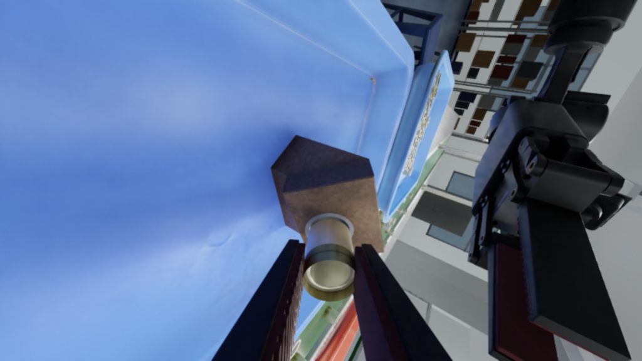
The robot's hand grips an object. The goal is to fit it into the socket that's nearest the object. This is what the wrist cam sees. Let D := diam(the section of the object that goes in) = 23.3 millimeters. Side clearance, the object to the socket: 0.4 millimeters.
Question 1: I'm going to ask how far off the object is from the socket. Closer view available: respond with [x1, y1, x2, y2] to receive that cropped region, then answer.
[220, 140, 400, 320]
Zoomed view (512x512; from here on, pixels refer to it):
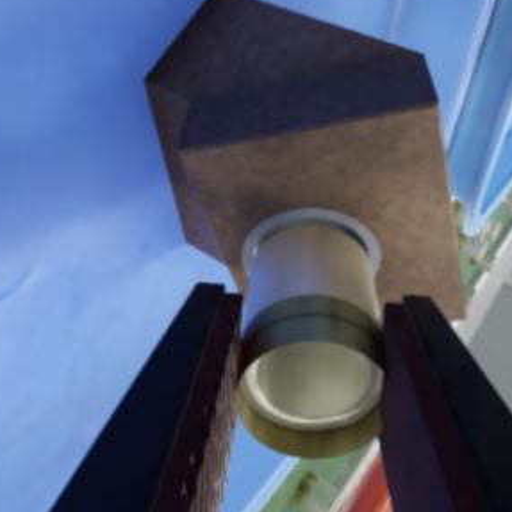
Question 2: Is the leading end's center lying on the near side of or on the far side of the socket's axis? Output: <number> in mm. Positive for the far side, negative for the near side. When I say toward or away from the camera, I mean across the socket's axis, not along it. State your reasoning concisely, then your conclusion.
Leading end at (311, 276), socket at (310, 259)
Gap along the axis ≈ 9.5 mm
Pushed straight in, it lands at (310, 239)
Its miss has a component of 19.8 px to the near side
Scale that way ≈ 3.4 px/mm
Offset = 19.8 / 3.4 = 5.8 mm
Answer: -5.8
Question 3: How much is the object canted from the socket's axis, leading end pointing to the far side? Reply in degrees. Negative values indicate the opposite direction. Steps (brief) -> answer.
Leading end at (311, 276)
30 mm back along its center line: (313, 403)
If it were straight, that would be at (312, 430)
The difference has a component of 23.4 px to the near side
At about 3.68 px/mm, that's 23.4 / 3.68 = 6.4 mm
Its back end leans asin(6.4 / 30) = 12° that way, so its leading end points to the far side
Answer: 12
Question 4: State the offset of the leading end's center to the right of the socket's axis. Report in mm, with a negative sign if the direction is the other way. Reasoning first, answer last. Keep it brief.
Leading end at (311, 276), socket at (310, 259)
Gap along the axis ≈ 9.5 mm
Pushed straight in, it lands at (310, 239)
Its miss has a component of 0.1 px left
Scale that way ≈ 4.86 px/mm
Offset = 0.1 / 4.86 = 0.0 mm
Answer: 0.0
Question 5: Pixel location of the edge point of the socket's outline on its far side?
(311, 297)
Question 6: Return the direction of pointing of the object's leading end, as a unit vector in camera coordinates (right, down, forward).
[0.02, -0.38, 0.93]
